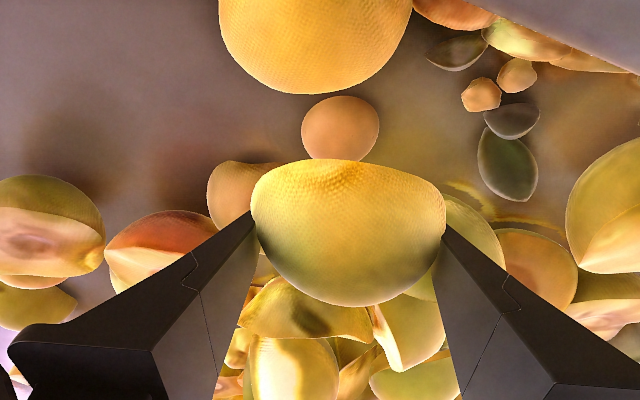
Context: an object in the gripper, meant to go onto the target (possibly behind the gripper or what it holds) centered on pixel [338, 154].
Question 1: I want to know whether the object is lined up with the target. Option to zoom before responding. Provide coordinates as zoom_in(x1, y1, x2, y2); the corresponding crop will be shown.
zoom_in(210, 80, 480, 350)
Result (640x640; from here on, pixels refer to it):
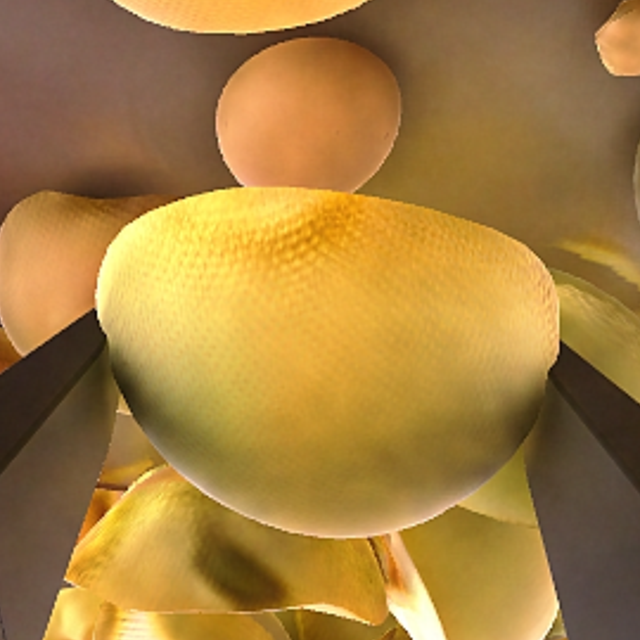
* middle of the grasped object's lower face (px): (322, 309)
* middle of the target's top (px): (305, 175)
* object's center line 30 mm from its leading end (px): (314, 510)
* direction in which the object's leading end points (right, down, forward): [0.07, -0.83, 0.55]
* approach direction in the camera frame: [0.06, -0.79, 0.61]
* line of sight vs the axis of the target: 47°
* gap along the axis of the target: 28 mm
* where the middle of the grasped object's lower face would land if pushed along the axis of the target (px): (326, 165)
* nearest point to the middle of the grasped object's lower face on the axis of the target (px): (299, 319)
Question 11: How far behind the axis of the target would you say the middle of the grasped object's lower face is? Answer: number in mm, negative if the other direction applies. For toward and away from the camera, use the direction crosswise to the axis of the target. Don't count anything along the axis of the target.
-3
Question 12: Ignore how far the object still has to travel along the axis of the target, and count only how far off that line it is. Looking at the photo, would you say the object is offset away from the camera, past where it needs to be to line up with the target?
No
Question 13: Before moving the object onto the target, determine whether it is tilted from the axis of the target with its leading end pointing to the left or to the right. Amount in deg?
right, 1°
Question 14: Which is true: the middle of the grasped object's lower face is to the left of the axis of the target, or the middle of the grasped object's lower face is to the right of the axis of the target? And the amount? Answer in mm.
right, 3 mm
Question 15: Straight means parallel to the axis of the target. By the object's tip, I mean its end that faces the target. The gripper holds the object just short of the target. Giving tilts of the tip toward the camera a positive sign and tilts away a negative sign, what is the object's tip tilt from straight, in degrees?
+4°
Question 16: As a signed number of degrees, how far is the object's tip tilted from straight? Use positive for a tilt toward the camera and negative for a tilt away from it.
+4°
